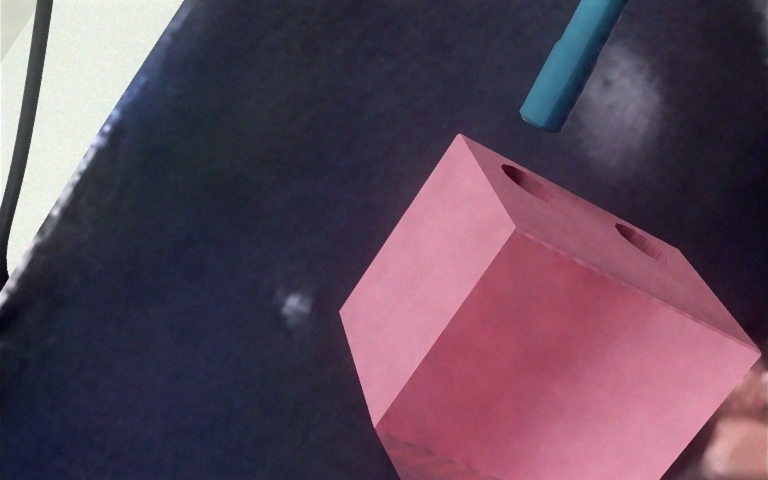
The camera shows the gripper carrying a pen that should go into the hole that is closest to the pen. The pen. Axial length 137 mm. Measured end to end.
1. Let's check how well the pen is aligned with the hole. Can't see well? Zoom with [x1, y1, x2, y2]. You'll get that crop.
[460, 10, 710, 260]
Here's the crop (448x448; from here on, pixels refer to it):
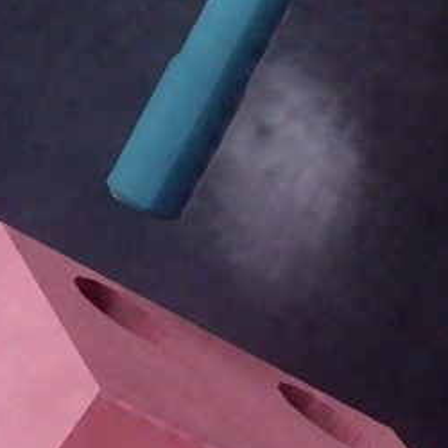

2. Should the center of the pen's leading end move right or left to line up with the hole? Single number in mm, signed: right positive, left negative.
6.0

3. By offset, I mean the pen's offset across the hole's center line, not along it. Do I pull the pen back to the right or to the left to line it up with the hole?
right

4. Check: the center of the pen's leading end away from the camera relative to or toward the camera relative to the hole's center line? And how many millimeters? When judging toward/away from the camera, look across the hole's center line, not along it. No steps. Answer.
Away, 7.6 mm

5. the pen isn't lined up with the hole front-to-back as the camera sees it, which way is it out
back, away from the camera

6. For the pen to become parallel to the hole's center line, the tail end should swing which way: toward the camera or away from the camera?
Toward

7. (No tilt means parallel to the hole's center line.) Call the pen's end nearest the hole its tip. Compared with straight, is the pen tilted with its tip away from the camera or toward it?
It's tilted with its tip toward the camera.

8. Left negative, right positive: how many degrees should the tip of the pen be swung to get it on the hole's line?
-7°
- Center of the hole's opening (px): [123, 311]
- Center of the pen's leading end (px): [138, 209]
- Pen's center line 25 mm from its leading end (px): [230, 38]
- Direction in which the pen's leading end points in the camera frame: [-0.45, 0.87, 0.19]
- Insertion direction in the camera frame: [-0.53, 0.79, 0.32]
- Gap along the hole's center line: 10.8 mm
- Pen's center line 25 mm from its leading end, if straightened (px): [248, 50]
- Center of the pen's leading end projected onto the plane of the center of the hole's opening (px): [93, 275]
